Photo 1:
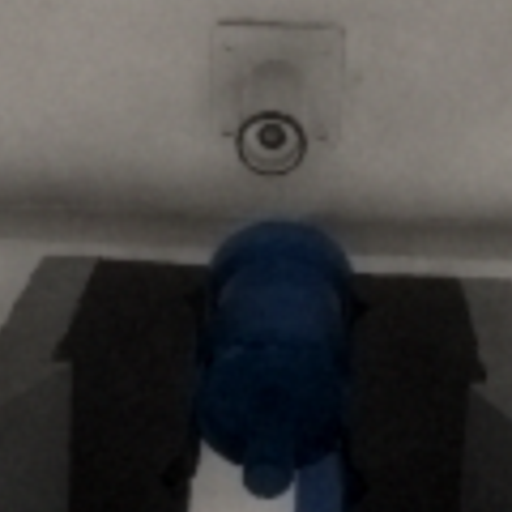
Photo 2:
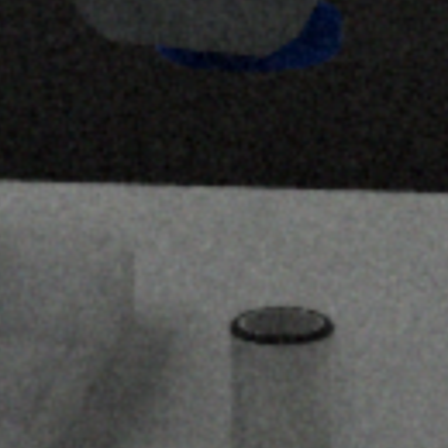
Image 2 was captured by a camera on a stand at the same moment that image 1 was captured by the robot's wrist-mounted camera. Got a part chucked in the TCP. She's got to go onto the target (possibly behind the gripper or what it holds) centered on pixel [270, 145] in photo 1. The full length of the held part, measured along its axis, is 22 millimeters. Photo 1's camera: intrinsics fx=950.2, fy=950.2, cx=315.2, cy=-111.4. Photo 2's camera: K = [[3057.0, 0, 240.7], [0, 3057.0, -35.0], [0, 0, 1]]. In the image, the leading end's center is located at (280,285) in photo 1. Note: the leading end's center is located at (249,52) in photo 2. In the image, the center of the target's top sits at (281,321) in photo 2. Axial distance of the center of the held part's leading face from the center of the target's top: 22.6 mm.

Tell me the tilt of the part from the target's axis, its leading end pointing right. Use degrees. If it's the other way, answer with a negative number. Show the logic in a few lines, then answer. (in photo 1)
Leading end at (280,285)
20 mm back along its center line: (267,455)
If it were straight, that would be at (270,455)
The difference has a component of 3.2 px left
At about 13.32 px/mm, that's 3.2 / 13.32 = 0.2 mm
Its back end leans asin(0.2 / 20) = 1° that way, so its leading end points right
=> 1
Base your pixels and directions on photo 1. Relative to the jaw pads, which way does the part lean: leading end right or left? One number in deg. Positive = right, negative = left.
0
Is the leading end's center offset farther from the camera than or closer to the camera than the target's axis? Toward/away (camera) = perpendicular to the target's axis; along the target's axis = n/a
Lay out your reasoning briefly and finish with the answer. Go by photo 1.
Photo 1: leading end at (280,285), target at (270,145)
Photo 2: leading end at (249,52), target at (281,321)
Let g be the gap along the axis, d the offset away from photo 1's camera, and s the offset to the right in photo 1
s ≈ 2.1 mm
In photo 1 it looks 12.8 mm out along the axis: 0.48 g + 0.88 d - 0.02 s = 12.8
In photo 2 it looks 20.9 mm out along the axis: 0.95 g + 0.05 d - 0.31 s = 20.9
Solving: g = 22.6 mm, d = 2.3 mm
=> farther
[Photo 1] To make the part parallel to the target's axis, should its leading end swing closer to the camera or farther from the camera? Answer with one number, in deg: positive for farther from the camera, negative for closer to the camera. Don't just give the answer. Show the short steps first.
If it were straight, the part would be seen about 36° from end-on
It's seen about 36° from end-on
Its back end leans 36 - 36 = 0°
=> 0
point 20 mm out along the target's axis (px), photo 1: (261,247)
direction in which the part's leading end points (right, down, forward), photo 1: [0.01, -0.23, 0.97]
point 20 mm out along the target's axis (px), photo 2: (281,79)
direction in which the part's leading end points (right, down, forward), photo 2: [0.00, 0.98, 0.19]
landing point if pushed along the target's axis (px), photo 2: (250,328)
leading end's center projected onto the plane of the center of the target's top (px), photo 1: (287,163)
